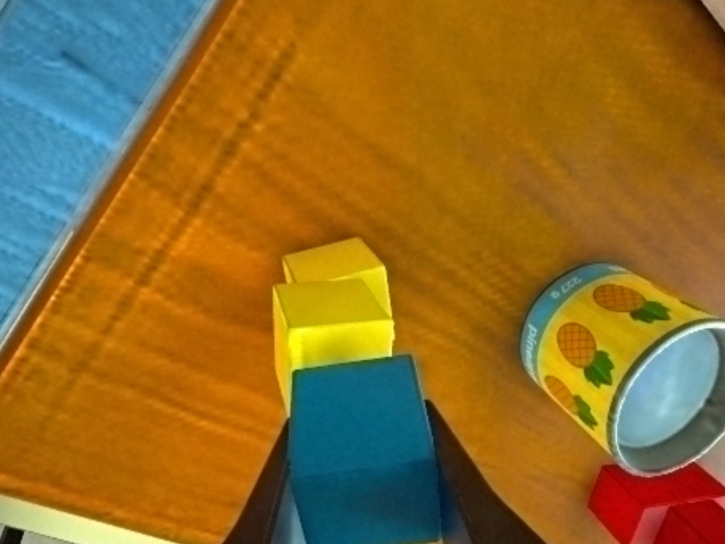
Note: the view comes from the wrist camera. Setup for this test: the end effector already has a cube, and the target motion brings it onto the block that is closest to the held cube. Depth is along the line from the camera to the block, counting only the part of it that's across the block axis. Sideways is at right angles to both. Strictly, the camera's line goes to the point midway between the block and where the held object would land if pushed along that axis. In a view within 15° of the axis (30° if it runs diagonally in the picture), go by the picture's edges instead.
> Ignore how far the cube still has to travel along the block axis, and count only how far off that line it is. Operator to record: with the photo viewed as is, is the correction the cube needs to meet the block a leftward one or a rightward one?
Leftward
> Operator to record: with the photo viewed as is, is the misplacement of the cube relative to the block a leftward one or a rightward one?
Rightward
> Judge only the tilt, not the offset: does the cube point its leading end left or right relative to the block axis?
Right
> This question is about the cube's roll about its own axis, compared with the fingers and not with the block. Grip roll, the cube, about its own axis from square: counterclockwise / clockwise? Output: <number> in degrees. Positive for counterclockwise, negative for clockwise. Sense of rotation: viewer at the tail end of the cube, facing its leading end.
1
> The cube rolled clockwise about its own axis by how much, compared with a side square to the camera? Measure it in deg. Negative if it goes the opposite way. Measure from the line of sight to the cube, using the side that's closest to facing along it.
-3
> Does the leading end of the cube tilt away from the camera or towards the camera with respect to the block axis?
Towards
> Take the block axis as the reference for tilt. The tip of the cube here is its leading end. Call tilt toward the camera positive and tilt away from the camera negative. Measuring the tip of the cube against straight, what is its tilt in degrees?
+5°
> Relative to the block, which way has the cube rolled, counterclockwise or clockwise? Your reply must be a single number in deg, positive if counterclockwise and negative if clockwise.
10
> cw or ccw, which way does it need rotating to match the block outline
cw
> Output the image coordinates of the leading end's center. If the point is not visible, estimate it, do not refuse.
[359, 403]
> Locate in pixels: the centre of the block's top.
[342, 374]
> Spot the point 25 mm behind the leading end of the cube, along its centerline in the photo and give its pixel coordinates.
[368, 494]
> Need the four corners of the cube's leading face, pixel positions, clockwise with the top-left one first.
[291, 368], [412, 351], [420, 434], [312, 449]
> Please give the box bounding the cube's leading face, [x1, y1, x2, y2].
[291, 351, 420, 449]
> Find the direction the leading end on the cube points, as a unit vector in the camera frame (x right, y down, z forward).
[-0.07, -0.53, 0.84]
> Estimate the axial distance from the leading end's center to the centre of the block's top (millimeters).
14 mm
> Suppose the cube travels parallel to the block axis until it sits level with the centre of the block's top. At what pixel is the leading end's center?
[344, 373]
